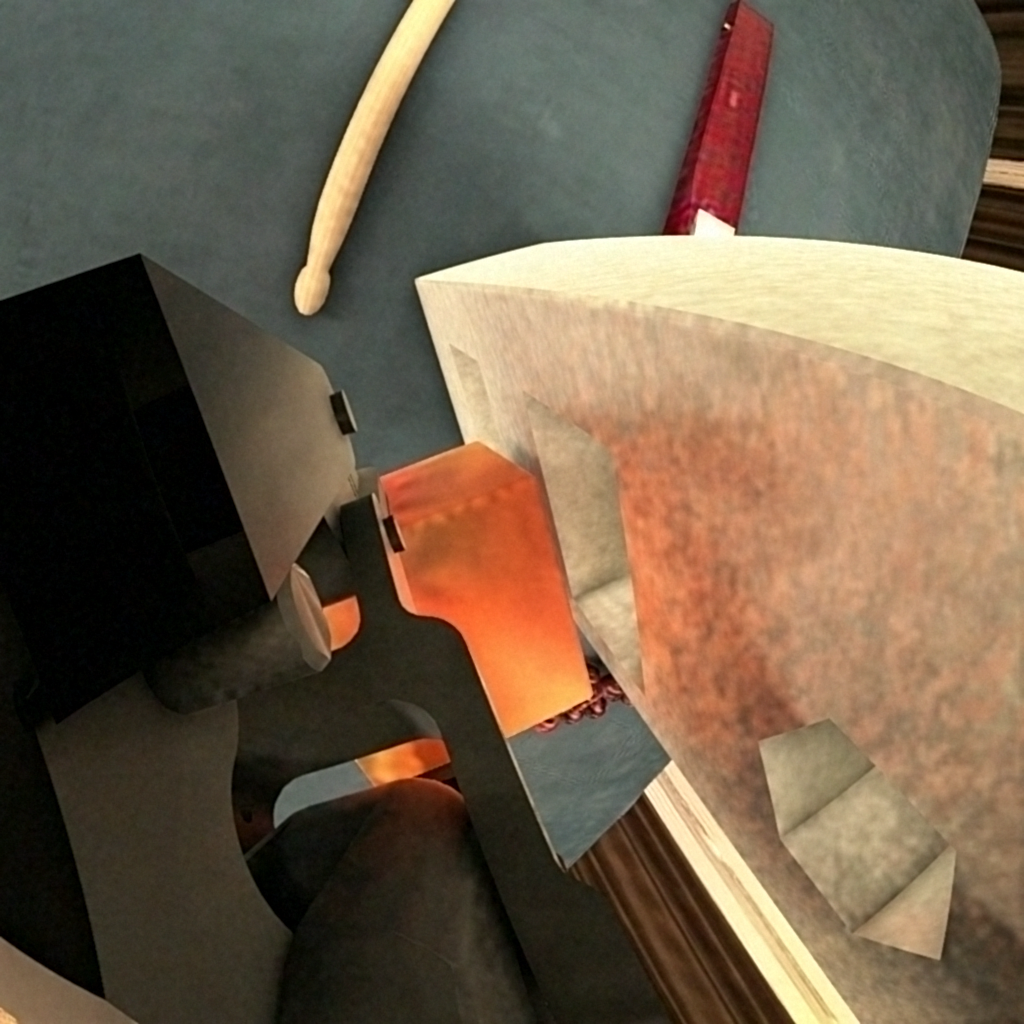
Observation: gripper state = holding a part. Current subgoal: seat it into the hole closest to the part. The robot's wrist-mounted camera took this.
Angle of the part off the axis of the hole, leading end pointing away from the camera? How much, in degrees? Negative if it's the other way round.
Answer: 5

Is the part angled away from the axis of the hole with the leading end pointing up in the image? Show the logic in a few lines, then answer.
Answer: Leading end at (537, 566)
20 mm back along its center line: (460, 601)
If it were straight, that would be at (459, 599)
The difference has a component of 2.4 px down in the image
At about 4.34 px/mm, that's 2.4 / 4.34 = 0.6 mm
Its back end leans asin(0.6 / 20) = 2° that way, so its leading end points up in the image
So: yes

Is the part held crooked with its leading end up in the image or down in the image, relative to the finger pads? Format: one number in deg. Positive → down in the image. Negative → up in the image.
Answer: 0

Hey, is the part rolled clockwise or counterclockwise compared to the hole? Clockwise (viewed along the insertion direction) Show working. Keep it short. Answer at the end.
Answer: Across its leading end, its midline runs from (505, 452) to (563, 656)
Matched to the hole, that would run from (511, 456) to (558, 649)
So it's rolled about 7° counterclockwise
So: counterclockwise

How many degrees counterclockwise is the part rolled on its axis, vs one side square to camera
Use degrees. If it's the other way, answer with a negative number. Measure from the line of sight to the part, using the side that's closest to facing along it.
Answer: -31

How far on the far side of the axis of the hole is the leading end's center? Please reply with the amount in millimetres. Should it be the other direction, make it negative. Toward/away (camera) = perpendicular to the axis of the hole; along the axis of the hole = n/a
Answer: 15.0

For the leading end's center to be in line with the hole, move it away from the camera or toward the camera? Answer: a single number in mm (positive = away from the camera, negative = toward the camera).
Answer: -15.0
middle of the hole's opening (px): (586, 546)
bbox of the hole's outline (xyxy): [521, 389, 645, 698]
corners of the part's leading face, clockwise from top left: (479, 438), (540, 472), (597, 696), (536, 624)
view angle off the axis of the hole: 75°
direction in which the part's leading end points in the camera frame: [0.90, -0.38, 0.24]
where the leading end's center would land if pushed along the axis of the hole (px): (571, 552)
